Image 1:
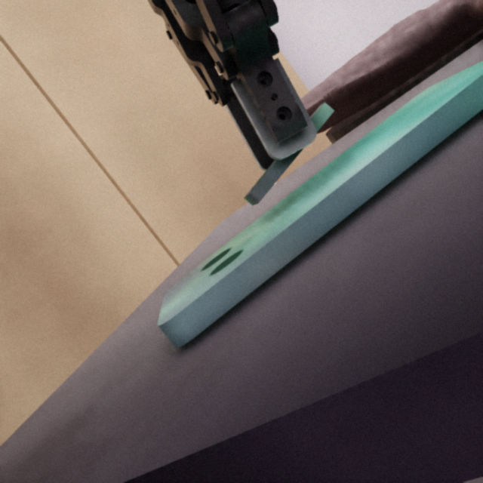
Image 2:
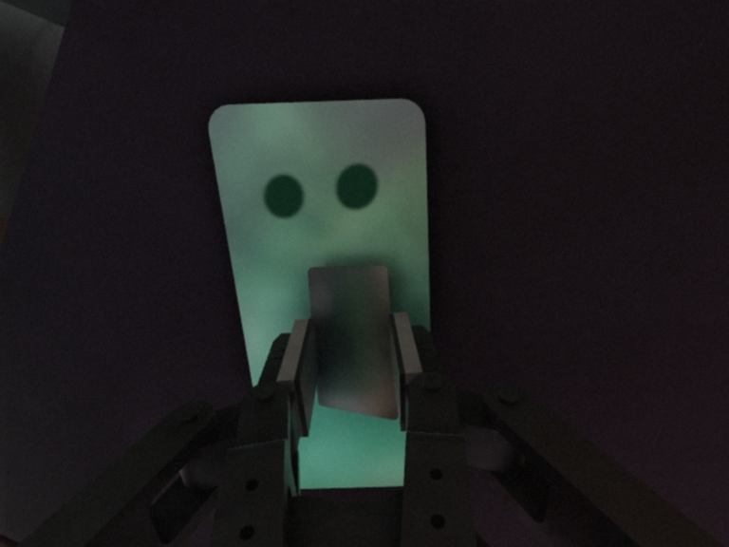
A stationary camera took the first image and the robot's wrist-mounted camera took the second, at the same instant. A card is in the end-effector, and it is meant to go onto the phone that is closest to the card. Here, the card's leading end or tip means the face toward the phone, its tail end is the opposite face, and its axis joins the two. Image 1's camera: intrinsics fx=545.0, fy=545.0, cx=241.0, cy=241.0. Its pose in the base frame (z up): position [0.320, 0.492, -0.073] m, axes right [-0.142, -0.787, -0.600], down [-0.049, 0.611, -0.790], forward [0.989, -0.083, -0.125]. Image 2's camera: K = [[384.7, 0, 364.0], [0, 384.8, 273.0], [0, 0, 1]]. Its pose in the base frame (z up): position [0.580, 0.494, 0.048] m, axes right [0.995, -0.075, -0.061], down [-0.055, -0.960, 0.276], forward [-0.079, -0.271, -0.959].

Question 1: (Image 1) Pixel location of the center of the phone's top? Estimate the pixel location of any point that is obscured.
(317, 184)
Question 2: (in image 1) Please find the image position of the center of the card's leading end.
(295, 155)
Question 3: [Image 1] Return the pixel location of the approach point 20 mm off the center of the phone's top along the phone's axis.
(291, 147)
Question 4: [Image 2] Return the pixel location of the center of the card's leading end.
(354, 341)
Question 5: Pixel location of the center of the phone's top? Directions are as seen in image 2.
(334, 321)
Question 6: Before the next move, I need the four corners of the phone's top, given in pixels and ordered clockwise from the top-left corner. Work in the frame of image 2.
(203, 106), (424, 86), (436, 487), (270, 489)
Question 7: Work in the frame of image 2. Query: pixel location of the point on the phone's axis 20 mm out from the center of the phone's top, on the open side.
(327, 342)
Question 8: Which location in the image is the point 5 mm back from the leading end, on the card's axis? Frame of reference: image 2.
(353, 344)
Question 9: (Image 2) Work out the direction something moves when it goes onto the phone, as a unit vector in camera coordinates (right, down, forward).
[0.06, -0.28, 0.96]
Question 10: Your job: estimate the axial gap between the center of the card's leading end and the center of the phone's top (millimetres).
16
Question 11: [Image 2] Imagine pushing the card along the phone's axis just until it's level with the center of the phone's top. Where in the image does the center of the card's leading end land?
(357, 324)
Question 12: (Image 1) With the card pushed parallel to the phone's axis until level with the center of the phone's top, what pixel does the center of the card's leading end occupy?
(315, 183)
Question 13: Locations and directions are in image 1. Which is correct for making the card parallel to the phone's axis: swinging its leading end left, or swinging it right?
Left
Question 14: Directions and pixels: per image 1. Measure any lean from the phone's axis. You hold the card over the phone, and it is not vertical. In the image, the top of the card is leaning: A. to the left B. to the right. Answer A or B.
A
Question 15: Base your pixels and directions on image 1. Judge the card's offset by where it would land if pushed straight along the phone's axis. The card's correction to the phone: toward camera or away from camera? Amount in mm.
Toward camera, 10 mm.
